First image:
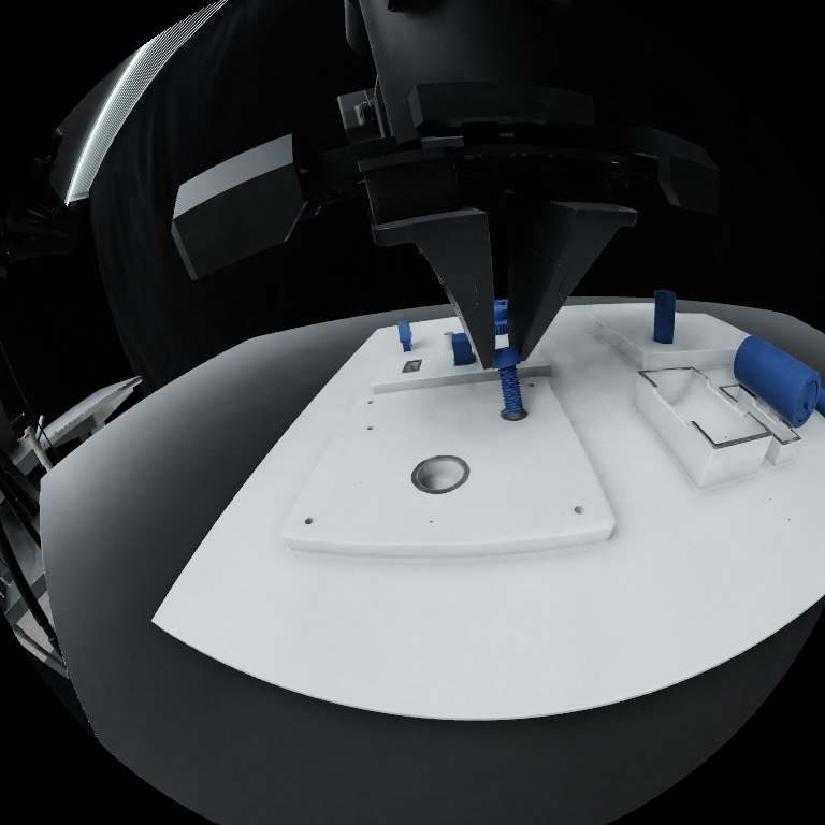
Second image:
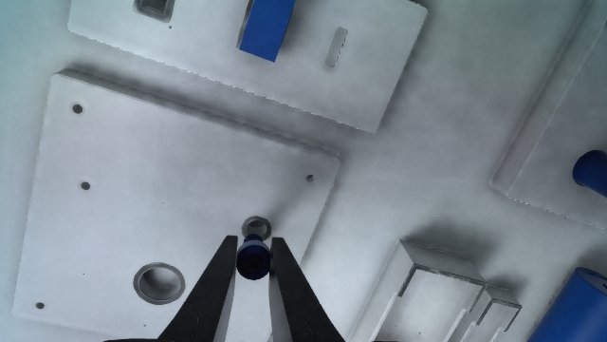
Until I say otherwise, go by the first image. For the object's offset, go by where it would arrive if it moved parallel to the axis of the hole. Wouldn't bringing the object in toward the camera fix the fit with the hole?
No
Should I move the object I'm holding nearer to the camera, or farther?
I should move it farther.
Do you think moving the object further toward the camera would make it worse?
Yes
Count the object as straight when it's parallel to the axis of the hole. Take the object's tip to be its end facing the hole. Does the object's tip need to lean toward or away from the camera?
It needs to lean away from the camera.
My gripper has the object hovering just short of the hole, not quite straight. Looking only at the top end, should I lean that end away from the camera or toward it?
Toward the camera.
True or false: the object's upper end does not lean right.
true
